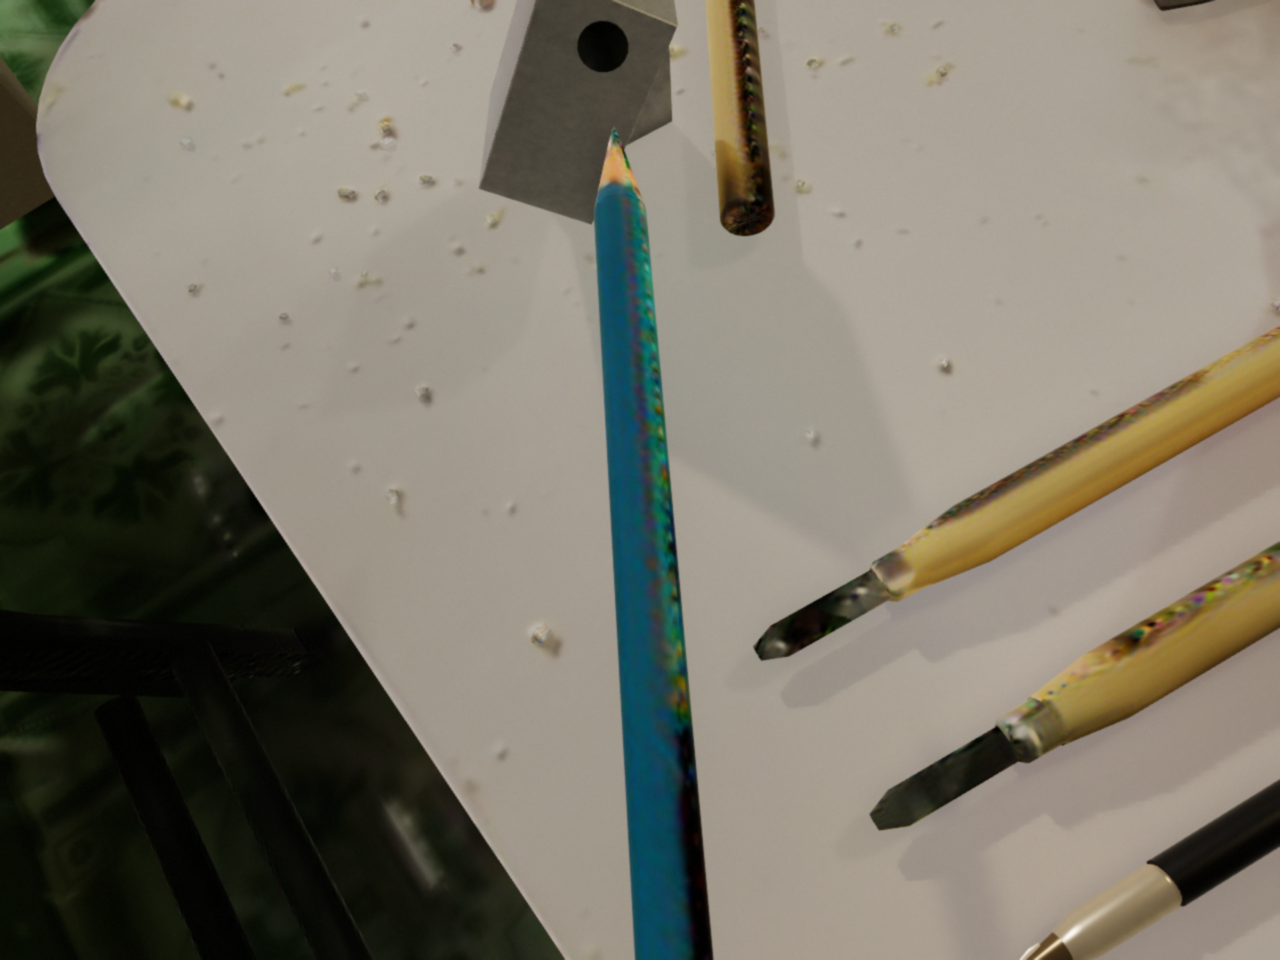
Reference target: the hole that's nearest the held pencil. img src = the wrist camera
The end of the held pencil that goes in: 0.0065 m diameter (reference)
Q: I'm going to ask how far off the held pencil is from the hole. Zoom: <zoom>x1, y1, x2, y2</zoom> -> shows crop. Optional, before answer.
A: <zoom>440, 0, 850, 410</zoom>
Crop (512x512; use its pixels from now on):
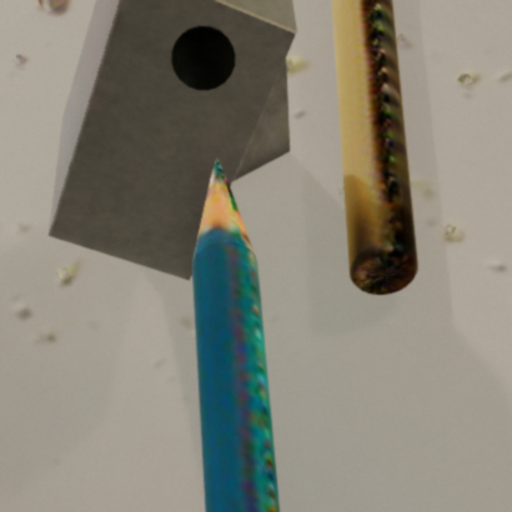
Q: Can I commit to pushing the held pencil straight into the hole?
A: No. Tilt the held pencil's tail end 12.0° toward the viewer, pivoting on its leading end. Shift the held pencil 1.2 mm to the left and 2.9 mm away from the viewer. Then slide it straight in.
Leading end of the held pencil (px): (217, 158)
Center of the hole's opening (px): (203, 59)
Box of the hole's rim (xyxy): [171, 26, 235, 90]
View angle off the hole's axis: 25.7°
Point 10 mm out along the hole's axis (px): (204, 94)
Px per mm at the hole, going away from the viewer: 7.1
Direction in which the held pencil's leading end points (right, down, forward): [-0.07, -0.90, 0.43]
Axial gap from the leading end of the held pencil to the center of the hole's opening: 31.2 mm
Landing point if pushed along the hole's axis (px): (211, 37)
